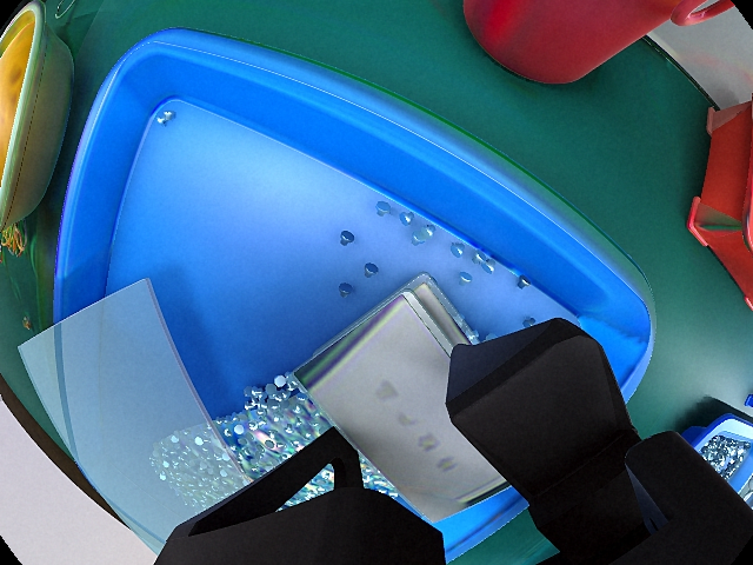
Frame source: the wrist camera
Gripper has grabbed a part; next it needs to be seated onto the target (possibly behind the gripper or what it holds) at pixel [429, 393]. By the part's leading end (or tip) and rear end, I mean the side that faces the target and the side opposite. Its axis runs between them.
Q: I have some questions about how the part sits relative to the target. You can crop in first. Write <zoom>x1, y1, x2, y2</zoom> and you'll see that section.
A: <zoom>190, 125, 630, 565</zoom>
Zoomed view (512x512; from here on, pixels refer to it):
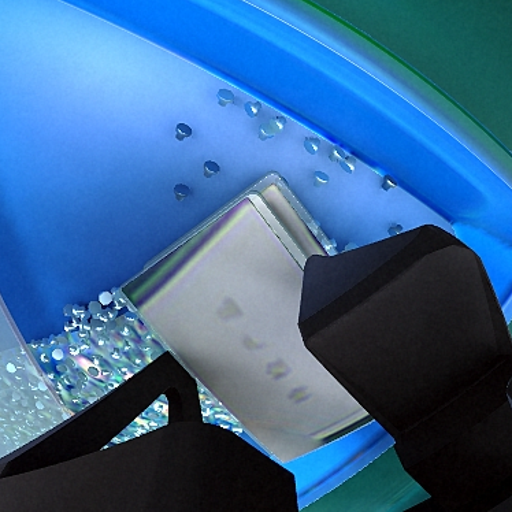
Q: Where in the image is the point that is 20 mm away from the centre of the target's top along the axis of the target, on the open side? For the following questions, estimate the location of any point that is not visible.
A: (283, 342)
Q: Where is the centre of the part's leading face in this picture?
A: (273, 354)
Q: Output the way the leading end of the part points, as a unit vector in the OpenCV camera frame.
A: [0.15, -0.11, 0.98]
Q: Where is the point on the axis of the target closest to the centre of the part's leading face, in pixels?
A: (284, 346)
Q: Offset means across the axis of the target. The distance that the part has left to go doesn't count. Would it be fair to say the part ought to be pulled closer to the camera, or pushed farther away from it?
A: pulled
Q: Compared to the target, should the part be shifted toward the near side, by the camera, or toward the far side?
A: Toward the near side, 3 mm.
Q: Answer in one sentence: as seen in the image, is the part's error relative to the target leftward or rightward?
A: Its error is leftward.
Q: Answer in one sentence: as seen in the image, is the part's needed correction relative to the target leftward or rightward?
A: Its needed correction is rightward.
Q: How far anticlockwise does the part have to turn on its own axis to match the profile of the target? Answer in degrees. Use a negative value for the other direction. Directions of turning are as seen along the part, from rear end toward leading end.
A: 0.2
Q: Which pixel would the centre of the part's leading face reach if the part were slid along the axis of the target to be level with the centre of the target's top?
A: (270, 319)
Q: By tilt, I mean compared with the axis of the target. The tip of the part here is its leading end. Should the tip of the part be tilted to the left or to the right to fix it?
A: The tip should be tilted to the left.
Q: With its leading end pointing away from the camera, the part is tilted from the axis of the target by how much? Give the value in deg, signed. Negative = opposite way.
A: 7.0
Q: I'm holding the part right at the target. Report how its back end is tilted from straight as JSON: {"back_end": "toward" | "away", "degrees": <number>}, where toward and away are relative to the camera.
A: {"back_end": "toward", "degrees": 7.0}
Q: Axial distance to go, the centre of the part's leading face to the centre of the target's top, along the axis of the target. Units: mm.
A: 22 mm
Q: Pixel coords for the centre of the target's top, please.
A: (279, 312)
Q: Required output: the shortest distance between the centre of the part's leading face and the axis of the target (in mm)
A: 5 mm
